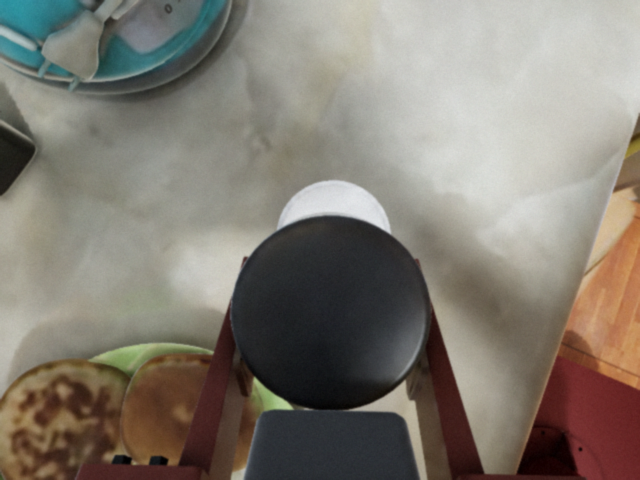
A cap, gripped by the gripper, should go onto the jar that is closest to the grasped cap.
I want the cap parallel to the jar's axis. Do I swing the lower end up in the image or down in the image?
Down

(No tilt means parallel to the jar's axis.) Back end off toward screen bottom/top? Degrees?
Toward screen bottom, 15.1°

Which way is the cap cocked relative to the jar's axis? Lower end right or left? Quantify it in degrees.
Left, 0.4 deg

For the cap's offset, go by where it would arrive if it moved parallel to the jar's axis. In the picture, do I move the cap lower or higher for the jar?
Move it higher in the picture.

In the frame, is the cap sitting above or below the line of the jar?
Below

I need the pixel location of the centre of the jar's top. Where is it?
(333, 235)

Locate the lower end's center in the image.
(329, 293)

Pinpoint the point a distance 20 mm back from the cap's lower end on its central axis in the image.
(330, 314)

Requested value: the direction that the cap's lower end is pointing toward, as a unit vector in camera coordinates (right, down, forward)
[0.01, -0.12, 0.99]

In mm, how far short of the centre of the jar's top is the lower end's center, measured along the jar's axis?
Unclear from nearly end-on: probably 16 to 30 mm. A side view would settle it.

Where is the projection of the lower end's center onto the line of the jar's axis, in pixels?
(334, 226)

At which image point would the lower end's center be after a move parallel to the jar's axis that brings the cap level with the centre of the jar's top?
(329, 294)
